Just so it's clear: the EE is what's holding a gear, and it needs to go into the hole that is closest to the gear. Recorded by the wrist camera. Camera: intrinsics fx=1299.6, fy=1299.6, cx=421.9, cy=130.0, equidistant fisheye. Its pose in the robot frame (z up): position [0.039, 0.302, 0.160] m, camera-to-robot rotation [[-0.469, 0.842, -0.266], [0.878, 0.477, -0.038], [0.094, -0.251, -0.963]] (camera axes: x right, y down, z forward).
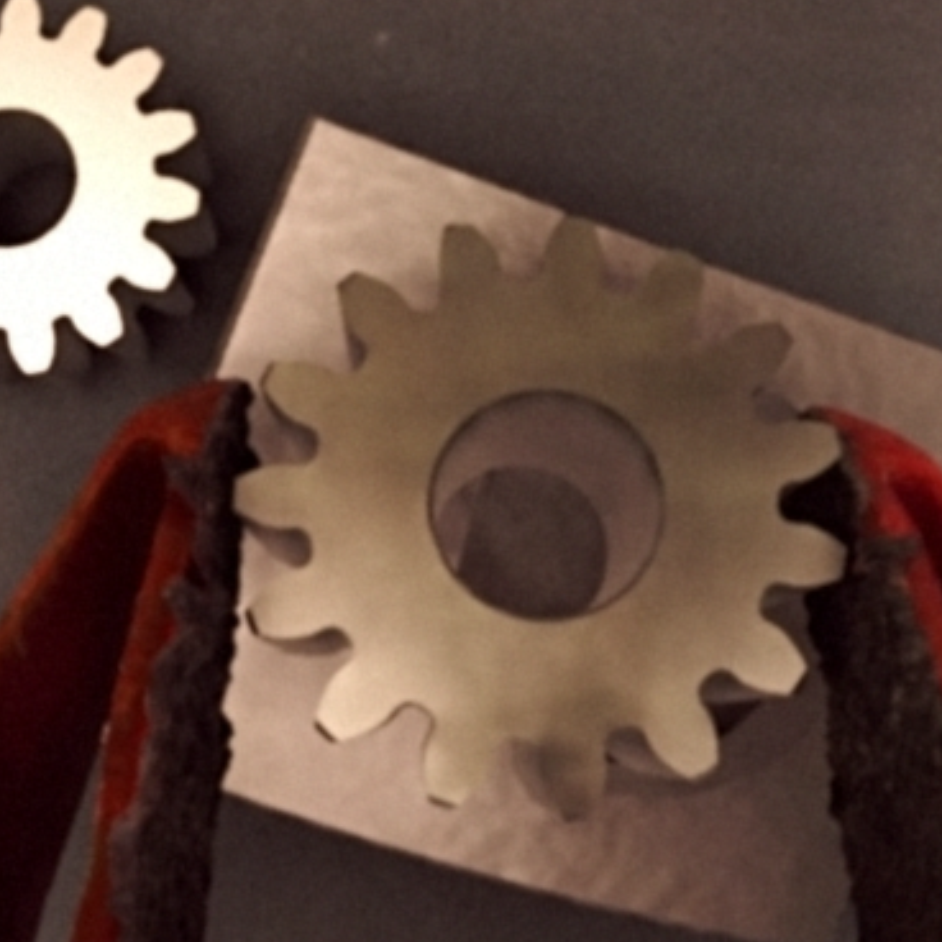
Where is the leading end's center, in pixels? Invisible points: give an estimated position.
[518, 553]
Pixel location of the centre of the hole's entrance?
[676, 585]
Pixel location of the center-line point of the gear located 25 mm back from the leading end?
[546, 505]
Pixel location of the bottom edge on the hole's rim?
[674, 797]
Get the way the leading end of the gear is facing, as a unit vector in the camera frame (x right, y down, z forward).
[-0.01, 0.44, 0.90]
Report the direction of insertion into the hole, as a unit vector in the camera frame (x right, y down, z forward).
[-0.09, 0.25, 0.96]
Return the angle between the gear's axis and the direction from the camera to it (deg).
9°
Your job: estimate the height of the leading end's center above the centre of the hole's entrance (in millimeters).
13.8 mm
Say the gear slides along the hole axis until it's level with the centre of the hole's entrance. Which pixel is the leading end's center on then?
[494, 543]
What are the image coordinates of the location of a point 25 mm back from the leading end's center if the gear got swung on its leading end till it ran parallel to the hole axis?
[581, 578]
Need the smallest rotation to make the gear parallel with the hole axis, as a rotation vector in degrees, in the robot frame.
[-10, 8, 0]
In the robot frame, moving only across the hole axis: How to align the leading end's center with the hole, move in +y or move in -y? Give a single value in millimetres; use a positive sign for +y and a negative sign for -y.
18.1
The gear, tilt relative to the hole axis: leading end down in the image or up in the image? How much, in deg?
Down, 11°
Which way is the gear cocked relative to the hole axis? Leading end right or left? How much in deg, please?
Right, 5°
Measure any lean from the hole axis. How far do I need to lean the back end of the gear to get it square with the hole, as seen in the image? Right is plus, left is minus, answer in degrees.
5°
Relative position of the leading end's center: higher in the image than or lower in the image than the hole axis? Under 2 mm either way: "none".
Higher
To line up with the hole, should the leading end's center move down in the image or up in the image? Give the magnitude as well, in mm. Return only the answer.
Down, 4.7 mm
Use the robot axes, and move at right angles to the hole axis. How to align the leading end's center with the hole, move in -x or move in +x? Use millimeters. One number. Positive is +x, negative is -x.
-4.3
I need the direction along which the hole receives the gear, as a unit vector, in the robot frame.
[0.00, 0.00, -1.00]
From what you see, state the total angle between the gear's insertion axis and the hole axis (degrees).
13°
